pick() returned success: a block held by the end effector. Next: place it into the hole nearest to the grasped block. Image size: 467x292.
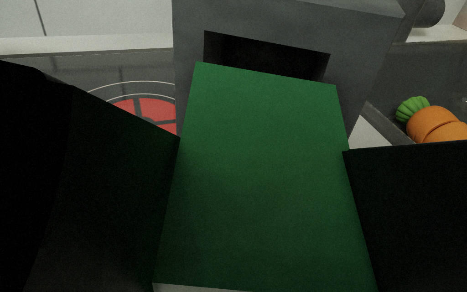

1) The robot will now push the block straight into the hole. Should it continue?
Not yet. Tilt the block's back end 12 deg left and 11 deg to the near side, pivoting on its leading end. Twist it 6 deg counterclockwise, as seen from its back end. Then push it straight in.
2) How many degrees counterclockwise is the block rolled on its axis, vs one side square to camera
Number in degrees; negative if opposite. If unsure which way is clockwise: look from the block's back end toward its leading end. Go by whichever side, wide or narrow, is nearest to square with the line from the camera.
-11
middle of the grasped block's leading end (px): (246, 137)
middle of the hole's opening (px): (252, 117)
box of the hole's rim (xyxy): [199, 30, 330, 181]
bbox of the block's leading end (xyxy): [186, 60, 335, 184]
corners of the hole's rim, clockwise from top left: (204, 30), (330, 53), (288, 181), (199, 160)
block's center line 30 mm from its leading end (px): (241, 271)
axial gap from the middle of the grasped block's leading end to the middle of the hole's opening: 8.8 mm
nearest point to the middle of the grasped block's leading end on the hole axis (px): (246, 138)
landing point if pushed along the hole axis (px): (252, 116)
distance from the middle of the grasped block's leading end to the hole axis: 0.3 mm
